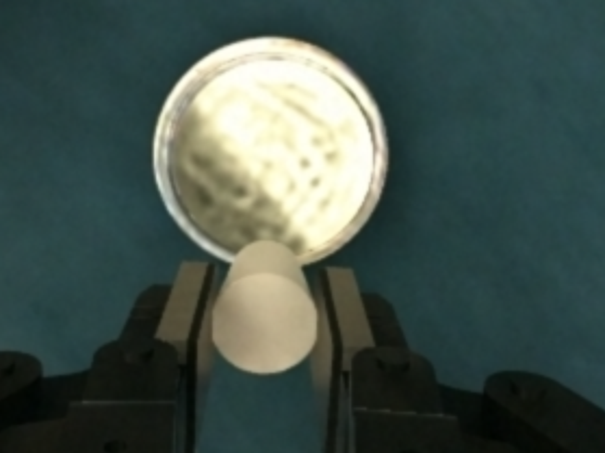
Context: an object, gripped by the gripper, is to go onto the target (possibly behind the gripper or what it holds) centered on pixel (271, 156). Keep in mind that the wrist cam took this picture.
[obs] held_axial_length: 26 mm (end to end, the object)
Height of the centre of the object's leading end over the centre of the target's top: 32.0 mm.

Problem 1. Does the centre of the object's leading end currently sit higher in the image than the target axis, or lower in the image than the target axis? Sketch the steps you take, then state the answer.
Leading end at [265, 271], target at [271, 156]
Gap along the axis ≈ 32.0 mm
Pushed straight on, it lands at [264, 236]
Its miss has a component of 79.7 px toward the bottom of the picture
Scale that way ≈ 3.8 px/mm
Offset = 79.7 / 3.8 = 21.0 mm
Answer: Lower
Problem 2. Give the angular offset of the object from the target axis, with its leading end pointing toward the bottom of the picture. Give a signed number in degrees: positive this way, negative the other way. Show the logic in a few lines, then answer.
Leading end at [265, 271]
20 mm back along its center line: [265, 311]
If it were straight, that would be at [267, 300]
The difference has a component of 11.9 px toward the bottom of the picture
At about 4.87 px/mm, that's 11.9 / 4.87 = 2.4 mm
Its rear end leans asin(2.4 / 20) = 7° that way, so its leading end points toward the top of the picture
Answer: -7
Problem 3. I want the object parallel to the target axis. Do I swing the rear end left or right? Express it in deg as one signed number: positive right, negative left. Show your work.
Leading end at [265, 271]
20 mm back along its center line: [265, 311]
If it were straight, that would be at [267, 300]
The difference has a component of 2.1 px left
At about 5.08 px/mm, that's 2.1 / 5.08 = 0.4 mm
Its rear end leans asin(0.4 / 20) = 1° that way, so its leading end points right
Answer: +1
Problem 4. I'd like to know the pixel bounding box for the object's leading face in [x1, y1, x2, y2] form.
[231, 238, 300, 303]
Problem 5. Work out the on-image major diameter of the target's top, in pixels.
213 px
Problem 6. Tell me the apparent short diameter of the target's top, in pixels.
208 px
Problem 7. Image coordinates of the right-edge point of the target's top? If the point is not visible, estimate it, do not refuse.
[377, 156]
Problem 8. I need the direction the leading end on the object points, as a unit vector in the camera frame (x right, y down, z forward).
[-0.02, -0.28, 0.96]
